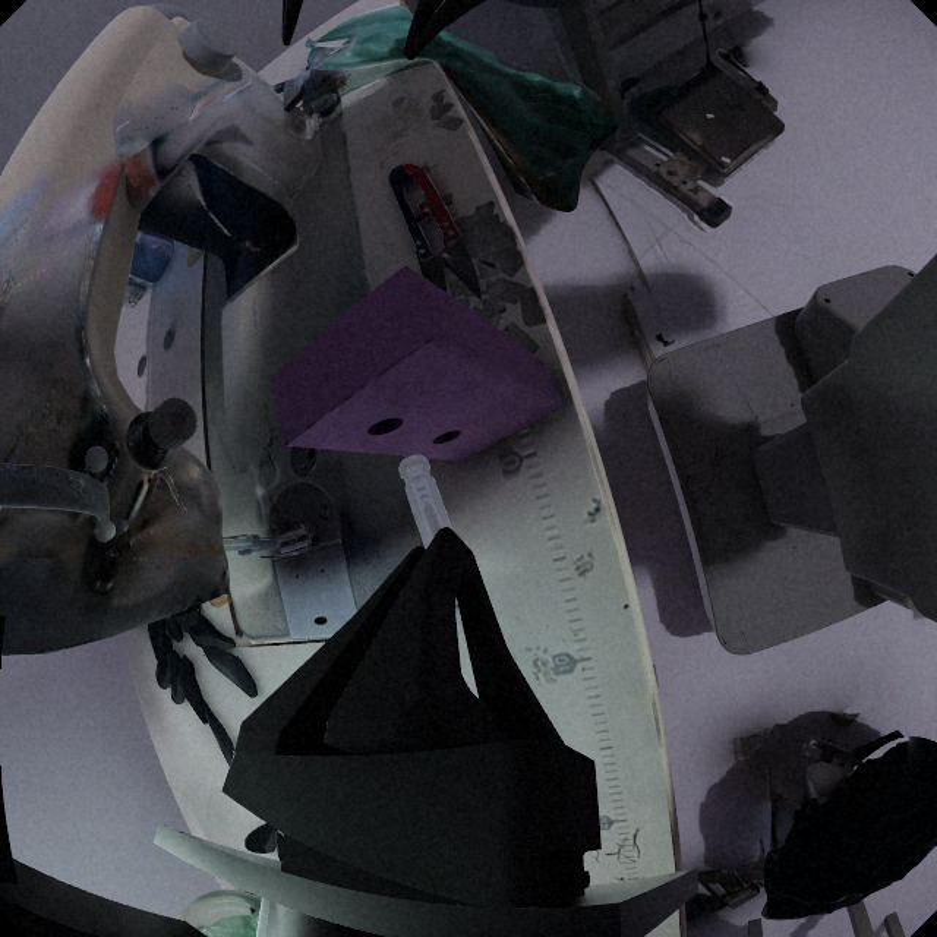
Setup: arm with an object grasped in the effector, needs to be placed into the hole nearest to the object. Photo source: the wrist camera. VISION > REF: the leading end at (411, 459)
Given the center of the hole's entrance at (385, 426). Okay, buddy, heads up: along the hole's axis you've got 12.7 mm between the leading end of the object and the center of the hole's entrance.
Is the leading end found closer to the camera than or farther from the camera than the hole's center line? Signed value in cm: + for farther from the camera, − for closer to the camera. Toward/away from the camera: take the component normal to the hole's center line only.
0.17
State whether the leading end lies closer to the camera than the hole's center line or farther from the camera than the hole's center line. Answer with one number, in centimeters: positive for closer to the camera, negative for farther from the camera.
-0.17
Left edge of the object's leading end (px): (397, 463)
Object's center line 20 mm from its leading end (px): (431, 517)
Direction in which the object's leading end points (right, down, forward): [-0.34, -0.91, 0.22]
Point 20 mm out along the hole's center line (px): (404, 483)
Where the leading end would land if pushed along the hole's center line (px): (399, 424)
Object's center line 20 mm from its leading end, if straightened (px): (431, 517)
